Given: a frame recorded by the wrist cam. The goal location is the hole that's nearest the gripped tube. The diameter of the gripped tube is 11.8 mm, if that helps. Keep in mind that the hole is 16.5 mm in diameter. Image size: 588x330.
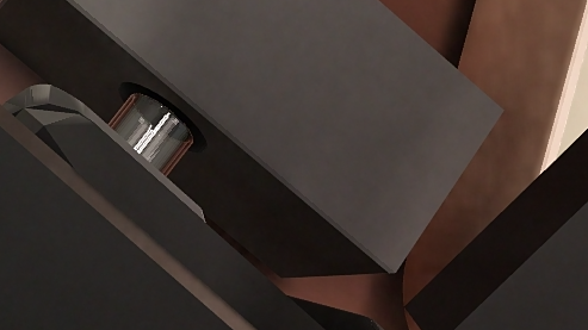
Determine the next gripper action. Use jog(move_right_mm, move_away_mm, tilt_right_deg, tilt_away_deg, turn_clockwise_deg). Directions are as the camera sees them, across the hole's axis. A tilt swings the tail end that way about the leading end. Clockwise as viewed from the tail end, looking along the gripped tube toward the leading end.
jog(-0.1, 0.2, 1, 0, 0)
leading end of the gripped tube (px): (162, 118)
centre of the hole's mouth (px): (162, 117)
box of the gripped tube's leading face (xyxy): [131, 92, 193, 143]
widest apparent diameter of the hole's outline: 109 px
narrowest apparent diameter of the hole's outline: 33 px
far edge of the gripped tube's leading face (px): (155, 127)
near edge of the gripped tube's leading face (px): (169, 109)
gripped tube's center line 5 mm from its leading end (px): (142, 143)
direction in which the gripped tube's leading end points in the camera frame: [0.61, -0.75, 0.26]

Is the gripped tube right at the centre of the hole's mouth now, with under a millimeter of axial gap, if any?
yes
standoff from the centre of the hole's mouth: 0.2 mm
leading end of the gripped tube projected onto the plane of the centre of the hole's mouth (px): (162, 117)
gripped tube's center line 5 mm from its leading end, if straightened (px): (142, 143)
